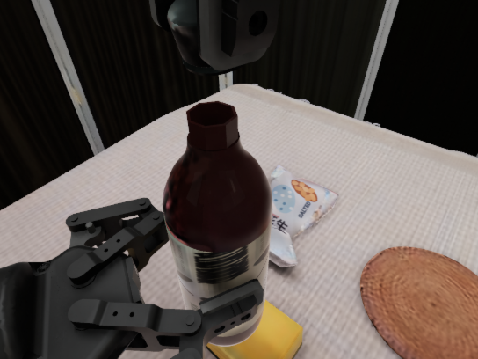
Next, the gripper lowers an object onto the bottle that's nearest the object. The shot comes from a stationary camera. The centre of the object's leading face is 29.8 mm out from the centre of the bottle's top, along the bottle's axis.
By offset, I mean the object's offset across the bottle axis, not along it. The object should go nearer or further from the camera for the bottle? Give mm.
Further, 5.6 mm.

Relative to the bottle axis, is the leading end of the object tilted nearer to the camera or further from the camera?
further

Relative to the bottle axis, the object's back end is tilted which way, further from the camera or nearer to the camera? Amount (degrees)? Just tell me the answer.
12 degrees nearer

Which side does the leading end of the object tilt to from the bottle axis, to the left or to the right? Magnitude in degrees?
11 degrees right

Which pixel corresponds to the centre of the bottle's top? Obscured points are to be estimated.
[211, 113]

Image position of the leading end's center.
[220, 49]

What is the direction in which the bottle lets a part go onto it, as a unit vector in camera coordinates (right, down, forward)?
[0.02, 0.76, 0.65]

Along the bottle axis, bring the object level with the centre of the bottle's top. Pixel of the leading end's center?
[224, 119]
